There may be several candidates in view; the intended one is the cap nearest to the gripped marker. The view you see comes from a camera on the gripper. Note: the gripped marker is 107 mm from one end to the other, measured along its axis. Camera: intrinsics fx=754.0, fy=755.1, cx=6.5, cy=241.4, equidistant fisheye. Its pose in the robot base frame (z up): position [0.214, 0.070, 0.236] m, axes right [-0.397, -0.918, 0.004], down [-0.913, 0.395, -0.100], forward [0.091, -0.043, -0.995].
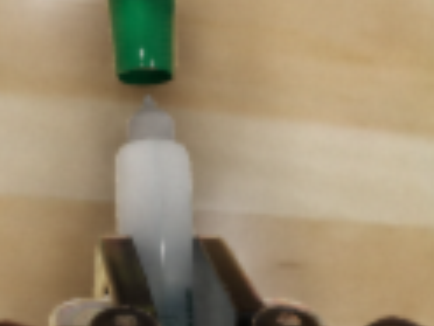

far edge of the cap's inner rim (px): (145, 85)
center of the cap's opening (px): (145, 77)
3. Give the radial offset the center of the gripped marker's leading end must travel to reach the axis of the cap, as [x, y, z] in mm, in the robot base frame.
[0.0, 0.0, -2.4]
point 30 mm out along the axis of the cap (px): (148, 195)
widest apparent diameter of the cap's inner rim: 54 px
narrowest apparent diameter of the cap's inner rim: 17 px
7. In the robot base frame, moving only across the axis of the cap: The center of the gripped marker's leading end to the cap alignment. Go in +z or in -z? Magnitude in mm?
Can't tell exactly from this view: somewhere between 6.0 mm -z and 5.0 mm +z. A closer look or another angle would help.
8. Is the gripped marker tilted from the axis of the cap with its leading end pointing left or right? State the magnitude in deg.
left, 2°
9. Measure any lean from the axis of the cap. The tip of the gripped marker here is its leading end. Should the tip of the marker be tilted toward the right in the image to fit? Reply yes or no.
yes
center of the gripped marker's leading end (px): (147, 95)
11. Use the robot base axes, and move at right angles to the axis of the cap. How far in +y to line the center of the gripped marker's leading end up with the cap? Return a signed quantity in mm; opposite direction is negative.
0.0
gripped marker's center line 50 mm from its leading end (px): (158, 296)
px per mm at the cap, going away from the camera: 1.2
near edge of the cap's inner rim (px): (144, 68)
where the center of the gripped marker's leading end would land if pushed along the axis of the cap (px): (147, 74)
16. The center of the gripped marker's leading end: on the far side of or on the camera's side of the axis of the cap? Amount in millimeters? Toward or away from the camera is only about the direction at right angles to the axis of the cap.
Hard to tell from this view: somewhere between 12.0 mm to the camera's side and 0.0 mm. A closer look or another angle would help.
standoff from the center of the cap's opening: 5.7 mm
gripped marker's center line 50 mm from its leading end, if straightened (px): (151, 301)
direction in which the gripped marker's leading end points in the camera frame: [0.01, -0.96, 0.29]
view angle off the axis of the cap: 72°
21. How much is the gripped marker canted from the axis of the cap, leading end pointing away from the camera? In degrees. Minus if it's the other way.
11
